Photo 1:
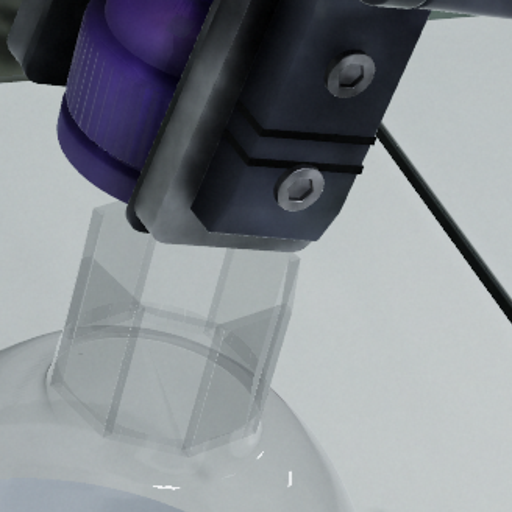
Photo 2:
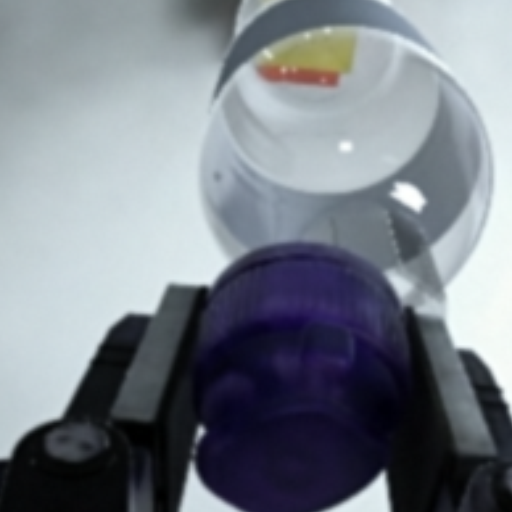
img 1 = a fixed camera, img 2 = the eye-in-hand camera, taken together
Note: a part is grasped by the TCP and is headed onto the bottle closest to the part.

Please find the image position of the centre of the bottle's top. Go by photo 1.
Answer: [192, 257]

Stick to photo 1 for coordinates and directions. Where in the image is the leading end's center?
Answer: [190, 151]

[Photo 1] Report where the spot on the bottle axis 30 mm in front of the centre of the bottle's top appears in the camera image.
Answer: [248, 48]

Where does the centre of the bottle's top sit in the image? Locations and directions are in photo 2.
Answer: [374, 331]

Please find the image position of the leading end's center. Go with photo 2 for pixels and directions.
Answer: [302, 328]

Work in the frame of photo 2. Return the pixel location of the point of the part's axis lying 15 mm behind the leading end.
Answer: [299, 396]

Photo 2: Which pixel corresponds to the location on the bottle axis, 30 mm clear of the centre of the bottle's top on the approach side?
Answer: [398, 474]

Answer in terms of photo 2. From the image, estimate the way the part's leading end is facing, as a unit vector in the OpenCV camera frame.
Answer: [0.03, -0.64, 0.77]

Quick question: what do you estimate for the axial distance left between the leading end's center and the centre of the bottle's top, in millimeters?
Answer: 5.4 mm

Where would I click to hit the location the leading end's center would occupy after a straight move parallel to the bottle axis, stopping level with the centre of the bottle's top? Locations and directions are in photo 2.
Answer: [301, 306]

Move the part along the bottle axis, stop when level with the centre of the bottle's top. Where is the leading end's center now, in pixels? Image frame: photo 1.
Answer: [180, 187]

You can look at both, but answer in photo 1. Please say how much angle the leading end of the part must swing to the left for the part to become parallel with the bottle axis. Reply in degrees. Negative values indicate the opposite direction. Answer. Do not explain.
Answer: 2

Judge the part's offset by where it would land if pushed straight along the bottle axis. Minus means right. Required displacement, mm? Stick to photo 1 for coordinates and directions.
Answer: -3.5 mm

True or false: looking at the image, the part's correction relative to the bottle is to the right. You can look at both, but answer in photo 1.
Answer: True

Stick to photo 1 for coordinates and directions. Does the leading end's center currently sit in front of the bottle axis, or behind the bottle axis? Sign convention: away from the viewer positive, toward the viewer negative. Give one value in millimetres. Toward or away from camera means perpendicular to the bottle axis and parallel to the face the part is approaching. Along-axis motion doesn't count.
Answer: 13.2

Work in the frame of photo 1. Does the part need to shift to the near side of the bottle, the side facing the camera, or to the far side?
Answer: near

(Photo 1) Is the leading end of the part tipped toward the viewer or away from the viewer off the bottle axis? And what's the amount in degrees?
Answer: toward, 3°

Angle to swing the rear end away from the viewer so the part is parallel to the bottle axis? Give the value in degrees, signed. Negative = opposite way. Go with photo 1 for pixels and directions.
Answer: -3

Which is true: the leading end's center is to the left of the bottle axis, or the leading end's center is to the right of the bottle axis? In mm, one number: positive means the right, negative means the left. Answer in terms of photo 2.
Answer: -11.5

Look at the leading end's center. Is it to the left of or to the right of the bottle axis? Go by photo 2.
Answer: left
